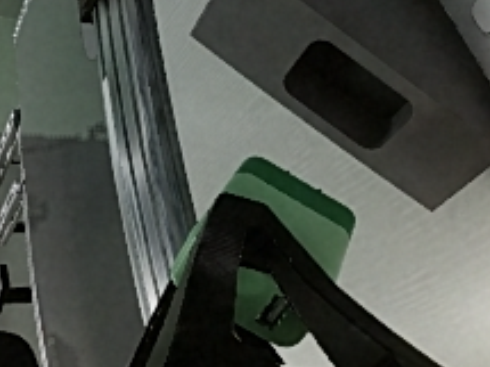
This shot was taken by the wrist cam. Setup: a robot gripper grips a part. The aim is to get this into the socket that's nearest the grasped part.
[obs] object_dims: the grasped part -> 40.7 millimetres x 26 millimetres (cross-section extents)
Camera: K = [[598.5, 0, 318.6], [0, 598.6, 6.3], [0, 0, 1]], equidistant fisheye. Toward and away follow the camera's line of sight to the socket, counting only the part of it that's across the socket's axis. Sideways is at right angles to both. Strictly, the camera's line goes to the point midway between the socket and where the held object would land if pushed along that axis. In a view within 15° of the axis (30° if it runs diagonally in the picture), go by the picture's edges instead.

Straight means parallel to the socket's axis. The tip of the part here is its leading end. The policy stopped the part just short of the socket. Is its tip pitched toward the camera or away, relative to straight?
Its tip is pitched away from the camera.
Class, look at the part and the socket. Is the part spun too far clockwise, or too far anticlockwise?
anticlockwise
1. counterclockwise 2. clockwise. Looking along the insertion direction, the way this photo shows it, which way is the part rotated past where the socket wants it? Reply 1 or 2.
1
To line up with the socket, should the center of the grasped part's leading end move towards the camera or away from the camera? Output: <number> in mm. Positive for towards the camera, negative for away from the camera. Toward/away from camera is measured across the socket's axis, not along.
22
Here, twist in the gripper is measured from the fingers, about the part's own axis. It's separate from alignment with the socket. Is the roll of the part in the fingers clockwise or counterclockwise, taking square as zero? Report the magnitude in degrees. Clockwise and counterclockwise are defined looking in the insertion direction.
Counterclockwise, 2°
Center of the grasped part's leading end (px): (301, 185)
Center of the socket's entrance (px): (346, 97)
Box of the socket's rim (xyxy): [277, 33, 420, 155]
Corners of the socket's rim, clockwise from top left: (318, 33), (420, 109), (372, 155), (277, 85)
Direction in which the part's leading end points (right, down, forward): [0.22, -0.21, 0.95]
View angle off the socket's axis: 39°
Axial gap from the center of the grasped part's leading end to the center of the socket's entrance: 28 mm
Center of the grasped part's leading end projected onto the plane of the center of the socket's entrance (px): (326, 137)
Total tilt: 16°
